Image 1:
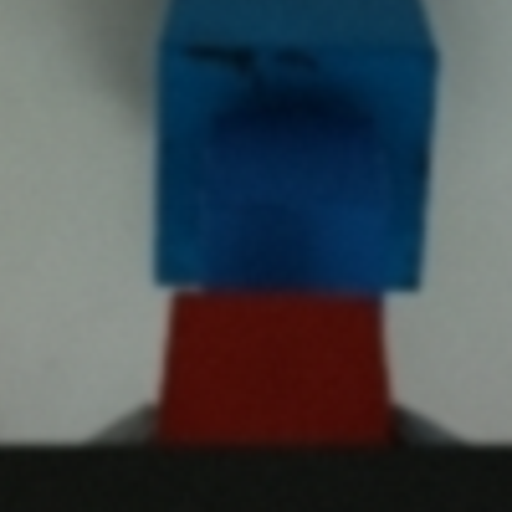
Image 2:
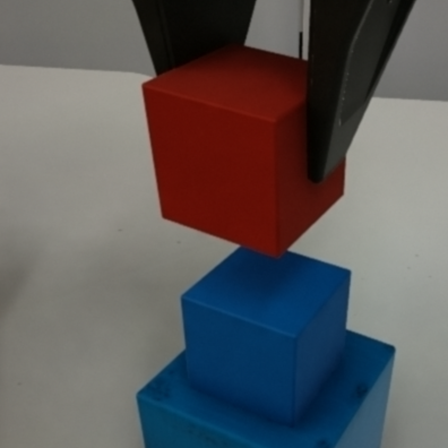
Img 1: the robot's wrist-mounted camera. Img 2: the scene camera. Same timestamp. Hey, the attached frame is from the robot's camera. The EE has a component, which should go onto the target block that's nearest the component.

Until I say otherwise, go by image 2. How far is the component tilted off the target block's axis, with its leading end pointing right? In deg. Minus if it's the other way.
1
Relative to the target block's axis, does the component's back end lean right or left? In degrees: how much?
left, 1°
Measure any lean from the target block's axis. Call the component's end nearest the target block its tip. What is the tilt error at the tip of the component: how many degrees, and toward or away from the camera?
4° away from the camera
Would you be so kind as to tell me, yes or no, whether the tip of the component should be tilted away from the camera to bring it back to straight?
No
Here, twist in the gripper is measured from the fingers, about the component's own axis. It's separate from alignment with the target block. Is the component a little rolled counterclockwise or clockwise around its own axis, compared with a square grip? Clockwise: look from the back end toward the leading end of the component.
clockwise
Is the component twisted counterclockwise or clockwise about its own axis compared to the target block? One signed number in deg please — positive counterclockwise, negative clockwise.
-2
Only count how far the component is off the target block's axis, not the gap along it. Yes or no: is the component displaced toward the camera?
No
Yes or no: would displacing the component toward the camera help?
Yes
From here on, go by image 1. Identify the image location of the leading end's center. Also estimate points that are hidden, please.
(270, 375)
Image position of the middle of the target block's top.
(293, 290)
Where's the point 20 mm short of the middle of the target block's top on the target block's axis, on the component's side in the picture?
(294, 385)
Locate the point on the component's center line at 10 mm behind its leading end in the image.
(270, 435)
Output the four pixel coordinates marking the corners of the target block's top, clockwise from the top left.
(199, 204), (391, 207), (383, 371), (198, 370)
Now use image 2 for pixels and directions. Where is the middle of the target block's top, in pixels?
(270, 281)
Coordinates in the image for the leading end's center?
(257, 206)
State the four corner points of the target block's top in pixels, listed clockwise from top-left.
(177, 295), (248, 236), (353, 268), (296, 336)
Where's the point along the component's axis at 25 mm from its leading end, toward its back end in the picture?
(252, 95)
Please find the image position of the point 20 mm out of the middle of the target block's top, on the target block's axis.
(270, 204)
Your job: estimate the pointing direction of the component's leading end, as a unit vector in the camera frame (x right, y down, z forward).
[-0.07, 0.78, 0.62]
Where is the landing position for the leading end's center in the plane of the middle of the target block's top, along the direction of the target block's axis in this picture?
(258, 276)
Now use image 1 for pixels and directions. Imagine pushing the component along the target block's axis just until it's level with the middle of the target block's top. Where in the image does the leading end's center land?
(272, 288)
